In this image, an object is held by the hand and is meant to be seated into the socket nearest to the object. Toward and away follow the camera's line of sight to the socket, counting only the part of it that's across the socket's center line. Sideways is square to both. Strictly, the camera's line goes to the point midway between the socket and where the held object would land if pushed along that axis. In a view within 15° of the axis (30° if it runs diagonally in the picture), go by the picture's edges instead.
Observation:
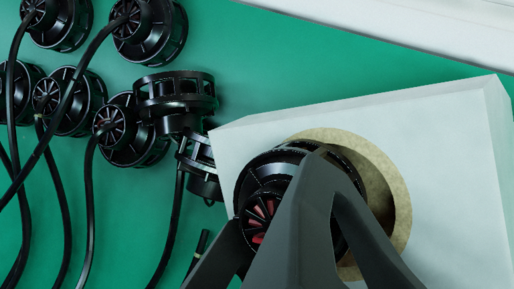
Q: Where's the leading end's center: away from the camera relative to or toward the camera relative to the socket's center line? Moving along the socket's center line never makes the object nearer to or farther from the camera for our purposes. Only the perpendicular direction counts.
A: Away
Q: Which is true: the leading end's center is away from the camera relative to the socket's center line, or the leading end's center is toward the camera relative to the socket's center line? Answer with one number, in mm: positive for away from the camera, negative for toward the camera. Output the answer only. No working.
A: 3.6
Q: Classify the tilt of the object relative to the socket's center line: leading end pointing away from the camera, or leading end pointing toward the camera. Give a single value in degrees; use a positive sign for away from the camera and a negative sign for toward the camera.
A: 0
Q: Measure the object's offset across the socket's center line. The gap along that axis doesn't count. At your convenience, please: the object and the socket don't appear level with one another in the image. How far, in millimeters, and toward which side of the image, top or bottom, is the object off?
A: Toward the top, 6.4 mm
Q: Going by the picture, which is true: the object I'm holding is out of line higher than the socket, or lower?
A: higher
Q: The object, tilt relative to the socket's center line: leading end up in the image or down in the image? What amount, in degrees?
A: Up, 1°
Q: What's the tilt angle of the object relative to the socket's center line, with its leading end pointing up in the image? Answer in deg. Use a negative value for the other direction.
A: 1
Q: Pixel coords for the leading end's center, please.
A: [308, 197]
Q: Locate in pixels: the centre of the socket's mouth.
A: [330, 206]
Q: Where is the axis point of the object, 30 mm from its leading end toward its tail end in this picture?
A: [265, 234]
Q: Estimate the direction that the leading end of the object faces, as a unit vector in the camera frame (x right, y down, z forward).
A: [0.46, -0.24, 0.85]
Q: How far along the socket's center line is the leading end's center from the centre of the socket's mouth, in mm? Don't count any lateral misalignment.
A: 0.7 mm
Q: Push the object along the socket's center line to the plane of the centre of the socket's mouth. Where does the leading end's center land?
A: [309, 197]
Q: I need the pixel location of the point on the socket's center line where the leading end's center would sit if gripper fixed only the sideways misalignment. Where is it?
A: [329, 207]
